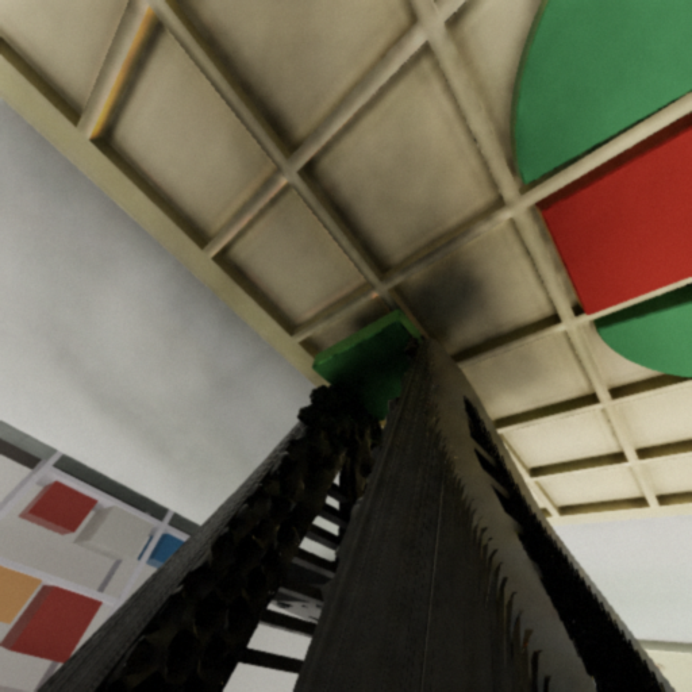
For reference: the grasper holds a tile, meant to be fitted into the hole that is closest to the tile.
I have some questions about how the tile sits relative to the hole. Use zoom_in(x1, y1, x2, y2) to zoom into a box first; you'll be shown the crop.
zoom_in(220, 190, 590, 560)
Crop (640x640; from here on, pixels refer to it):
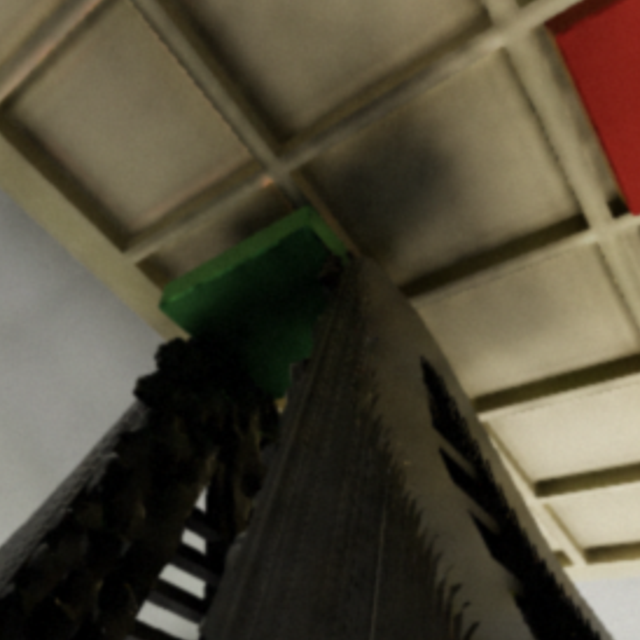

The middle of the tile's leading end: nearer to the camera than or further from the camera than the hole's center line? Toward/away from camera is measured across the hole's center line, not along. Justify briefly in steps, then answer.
Leading end at (286, 305), hole at (252, 287)
Gap along the axis ≈ 4.9 mm
Pushed straight in, it lands at (289, 282)
Its miss has a component of 10.7 px nearer to the camera
Scale that way ≈ 4.81 px/mm
Offset = 10.7 / 4.81 = 2.2 mm
Final answer: Nearer

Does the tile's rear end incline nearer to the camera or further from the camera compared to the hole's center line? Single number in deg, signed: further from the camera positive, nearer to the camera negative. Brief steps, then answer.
Leading end at (286, 305)
10 mm back along its center line: (281, 358)
If it were straight, that would be at (279, 357)
The difference has a component of 0.7 px further from the camera
At about 4.97 px/mm, that's 0.7 / 4.97 = 0.1 mm
Its rear end leans asin(0.1 / 10) = 1° that way, so its leading end points nearer to the camera
Final answer: 1

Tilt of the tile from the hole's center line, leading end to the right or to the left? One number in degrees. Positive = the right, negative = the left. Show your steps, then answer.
Leading end at (286, 305)
10 mm back along its center line: (281, 358)
If it were straight, that would be at (279, 357)
The difference has a component of 1.8 px to the right
At about 7.64 px/mm, that's 1.8 / 7.64 = 0.2 mm
Its rear end leans asin(0.2 / 10) = 1° that way, so its leading end points to the left
Final answer: -1
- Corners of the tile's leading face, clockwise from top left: (163, 285), (309, 202), (413, 326), (269, 380)
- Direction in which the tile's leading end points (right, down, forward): [0.16, -0.66, 0.73]
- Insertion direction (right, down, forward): [0.18, -0.64, 0.74]
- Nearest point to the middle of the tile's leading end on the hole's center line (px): (248, 309)
